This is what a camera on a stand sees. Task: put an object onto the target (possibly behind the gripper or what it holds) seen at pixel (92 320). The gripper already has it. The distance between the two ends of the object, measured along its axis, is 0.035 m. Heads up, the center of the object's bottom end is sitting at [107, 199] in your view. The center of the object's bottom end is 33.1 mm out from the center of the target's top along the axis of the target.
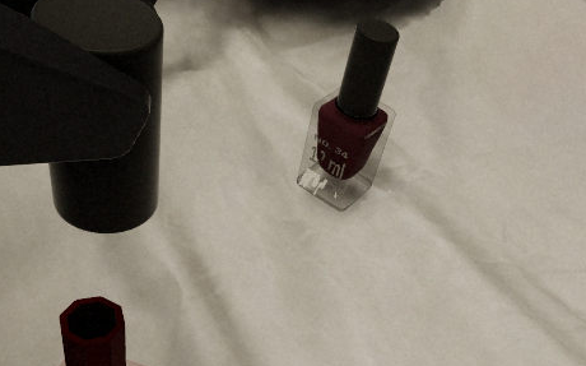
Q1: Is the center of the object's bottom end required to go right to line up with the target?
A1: No
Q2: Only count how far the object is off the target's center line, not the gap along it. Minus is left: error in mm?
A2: 3.8 mm
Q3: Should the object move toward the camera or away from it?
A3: toward
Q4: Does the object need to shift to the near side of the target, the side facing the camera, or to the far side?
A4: near
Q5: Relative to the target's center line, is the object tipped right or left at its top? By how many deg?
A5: 0 degrees
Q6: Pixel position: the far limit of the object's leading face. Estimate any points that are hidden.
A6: [104, 166]
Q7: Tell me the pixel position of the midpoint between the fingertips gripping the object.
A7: [142, 82]
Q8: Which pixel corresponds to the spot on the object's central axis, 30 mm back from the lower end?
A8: [100, 47]
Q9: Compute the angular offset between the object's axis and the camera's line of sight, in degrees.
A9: 46 degrees
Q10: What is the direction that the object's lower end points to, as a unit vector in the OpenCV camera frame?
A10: [-0.26, 0.67, 0.70]
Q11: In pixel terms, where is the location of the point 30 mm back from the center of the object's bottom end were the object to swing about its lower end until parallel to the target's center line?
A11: [100, 46]
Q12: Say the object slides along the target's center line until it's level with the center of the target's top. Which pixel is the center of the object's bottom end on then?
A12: [112, 314]
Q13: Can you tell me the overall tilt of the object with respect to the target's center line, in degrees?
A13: 0 degrees
